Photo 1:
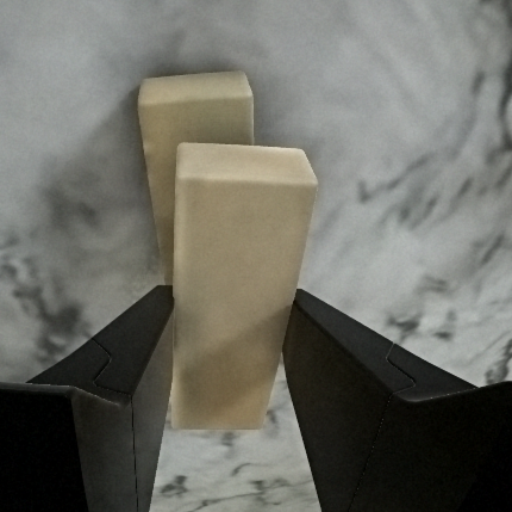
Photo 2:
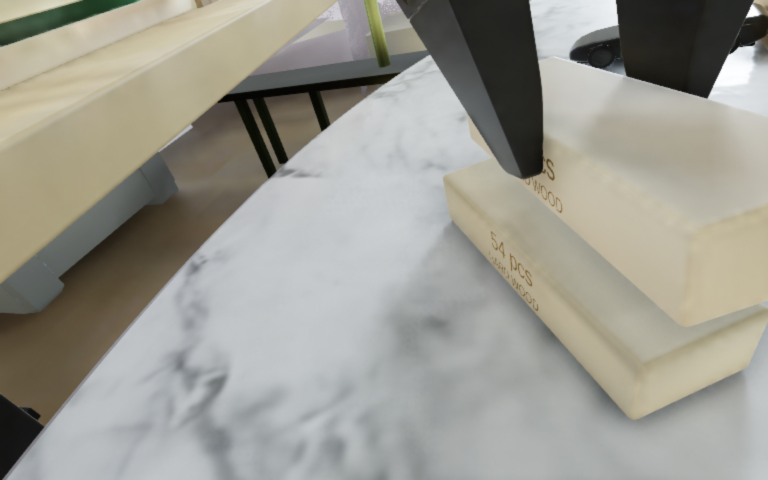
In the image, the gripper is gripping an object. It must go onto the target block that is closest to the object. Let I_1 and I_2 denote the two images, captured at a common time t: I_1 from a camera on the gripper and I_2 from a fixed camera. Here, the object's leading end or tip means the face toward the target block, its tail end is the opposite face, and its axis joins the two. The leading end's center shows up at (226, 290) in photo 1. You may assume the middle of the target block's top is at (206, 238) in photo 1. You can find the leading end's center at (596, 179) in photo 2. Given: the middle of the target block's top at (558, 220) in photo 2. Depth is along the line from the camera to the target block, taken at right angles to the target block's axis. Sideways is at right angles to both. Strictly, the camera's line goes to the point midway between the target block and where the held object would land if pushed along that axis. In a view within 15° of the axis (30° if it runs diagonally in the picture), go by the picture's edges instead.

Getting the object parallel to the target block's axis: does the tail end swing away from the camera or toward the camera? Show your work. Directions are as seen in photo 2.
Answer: If it were straight, the object would be seen about 58° from end-on
It's seen about 61° from end-on
Its tail end leans 61 - 58 = 3° away from the camera, so its leading end points toward the camera
=> toward

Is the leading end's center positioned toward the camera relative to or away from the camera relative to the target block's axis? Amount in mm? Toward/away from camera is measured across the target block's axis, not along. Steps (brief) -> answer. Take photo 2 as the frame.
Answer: Photo 2: leading end at (596, 179), target block at (558, 220)
Photo 1: leading end at (226, 290), target block at (206, 238)
Let g be the gap along the axis, d the offset away from photo 2's camera, and s the offset to the right in photo 2
s ≈ 6.9 mm
In photo 2 it looks 8.0 mm out along the axis: 0.8 g + 0.6 d - 0.03 s = 8.0
In photo 1 it looks 12.8 mm out along the axis: 0.62 g - 0.62 d + 0.48 s = 12.8
Solving: g = 12.4 mm, d = -2.9 mm
=> toward, 2.9 mm

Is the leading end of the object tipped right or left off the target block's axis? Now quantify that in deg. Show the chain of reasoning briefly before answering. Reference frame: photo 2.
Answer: Leading end at (596, 179)
10 mm back along its center line: (596, 130)
If it were straight, that would be at (599, 131)
The difference has a component of 3.2 px left
At about 6.18 px/mm, that's 3.2 / 6.18 = 0.5 mm
Its tail end leans asin(0.5 / 10) = 3° that way, so its leading end points right
=> right, 3°

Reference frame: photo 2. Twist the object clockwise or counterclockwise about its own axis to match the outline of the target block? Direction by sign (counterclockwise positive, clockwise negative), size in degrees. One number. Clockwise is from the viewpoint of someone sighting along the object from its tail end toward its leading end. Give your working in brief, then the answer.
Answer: Across its leading end, its midline runs from (535, 199) to (657, 158)
Matched to the target block, that would run from (539, 202) to (651, 156)
So it's rolled about 7° clockwise
=> +7

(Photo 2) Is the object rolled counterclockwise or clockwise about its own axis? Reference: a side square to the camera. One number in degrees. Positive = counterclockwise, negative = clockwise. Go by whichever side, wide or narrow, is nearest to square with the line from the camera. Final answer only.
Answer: +32
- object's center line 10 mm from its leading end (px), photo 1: (229, 320)
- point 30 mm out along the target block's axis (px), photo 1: (213, 330)
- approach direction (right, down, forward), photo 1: [-0.04, -0.68, 0.73]
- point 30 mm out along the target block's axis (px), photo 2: (558, 88)
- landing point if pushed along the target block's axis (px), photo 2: (593, 229)
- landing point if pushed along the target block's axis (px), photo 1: (222, 256)
